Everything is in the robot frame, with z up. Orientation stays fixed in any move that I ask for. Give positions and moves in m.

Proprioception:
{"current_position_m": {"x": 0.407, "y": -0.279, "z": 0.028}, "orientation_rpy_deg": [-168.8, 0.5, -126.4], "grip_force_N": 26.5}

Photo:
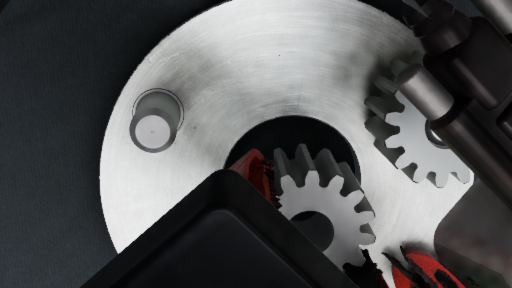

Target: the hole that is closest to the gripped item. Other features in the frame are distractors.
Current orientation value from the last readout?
[-168.8, 0.5, -126.4]

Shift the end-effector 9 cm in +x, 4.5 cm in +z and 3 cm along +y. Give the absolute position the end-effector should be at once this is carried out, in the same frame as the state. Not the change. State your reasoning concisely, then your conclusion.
Now at {"x": 0.407, "y": -0.279, "z": 0.028}
Move by {"x": 0.090, "y": 0.030, "z": 0.045}
x: 0.407 + 0.090 = 0.497
y: -0.279 + 0.030 = -0.249
z: 0.028 + 0.045 = 0.073
Answer: {"x": 0.497, "y": -0.249, "z": 0.073}
